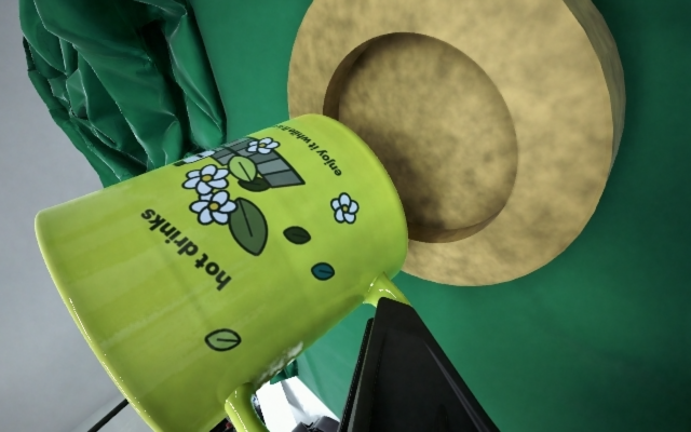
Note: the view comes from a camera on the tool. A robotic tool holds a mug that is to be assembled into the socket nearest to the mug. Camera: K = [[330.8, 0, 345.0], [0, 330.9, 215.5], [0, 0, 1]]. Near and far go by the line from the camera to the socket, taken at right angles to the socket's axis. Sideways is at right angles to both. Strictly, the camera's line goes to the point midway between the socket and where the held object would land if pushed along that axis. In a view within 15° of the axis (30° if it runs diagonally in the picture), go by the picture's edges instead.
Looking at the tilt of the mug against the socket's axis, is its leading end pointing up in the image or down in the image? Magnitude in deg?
down, 5.1°

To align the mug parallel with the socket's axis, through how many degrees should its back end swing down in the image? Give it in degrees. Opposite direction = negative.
5.1

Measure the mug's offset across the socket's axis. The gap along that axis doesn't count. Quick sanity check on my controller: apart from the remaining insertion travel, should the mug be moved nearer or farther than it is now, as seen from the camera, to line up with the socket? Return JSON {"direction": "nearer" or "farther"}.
{"direction": "nearer"}

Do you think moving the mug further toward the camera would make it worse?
No

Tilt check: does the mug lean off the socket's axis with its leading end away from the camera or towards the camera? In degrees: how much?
towards, 7.5°

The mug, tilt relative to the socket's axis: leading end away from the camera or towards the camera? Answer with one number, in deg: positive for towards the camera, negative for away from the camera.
7.5

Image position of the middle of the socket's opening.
(402, 153)

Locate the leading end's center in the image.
(340, 201)

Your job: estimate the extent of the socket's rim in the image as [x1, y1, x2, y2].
[322, 32, 517, 242]

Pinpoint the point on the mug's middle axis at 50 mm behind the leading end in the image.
(245, 257)

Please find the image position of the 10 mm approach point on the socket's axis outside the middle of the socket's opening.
(388, 162)

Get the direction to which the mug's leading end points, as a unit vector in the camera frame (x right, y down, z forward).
[0.74, -0.46, 0.49]

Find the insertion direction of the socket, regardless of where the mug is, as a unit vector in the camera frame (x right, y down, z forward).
[0.63, -0.49, 0.60]

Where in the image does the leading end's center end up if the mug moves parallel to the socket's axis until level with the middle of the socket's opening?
(362, 185)

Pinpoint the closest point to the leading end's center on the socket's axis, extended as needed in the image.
(379, 169)

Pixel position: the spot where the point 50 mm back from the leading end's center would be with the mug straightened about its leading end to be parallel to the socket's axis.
(255, 263)
